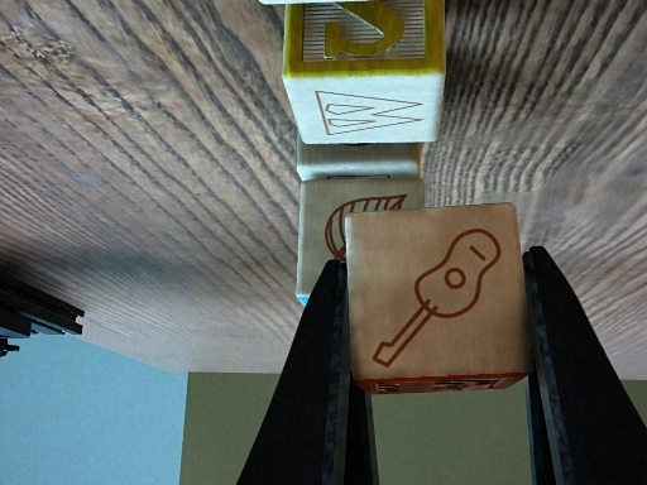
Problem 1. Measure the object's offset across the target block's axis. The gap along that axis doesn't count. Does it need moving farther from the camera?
No.

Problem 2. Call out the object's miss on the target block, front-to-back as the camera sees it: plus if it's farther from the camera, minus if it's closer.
+3 mm

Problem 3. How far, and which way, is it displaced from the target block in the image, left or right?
12 mm right

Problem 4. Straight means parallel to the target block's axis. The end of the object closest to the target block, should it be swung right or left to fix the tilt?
It should be swung right.

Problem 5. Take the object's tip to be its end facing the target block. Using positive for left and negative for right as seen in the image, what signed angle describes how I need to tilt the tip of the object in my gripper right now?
-4°

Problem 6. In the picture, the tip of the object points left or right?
left
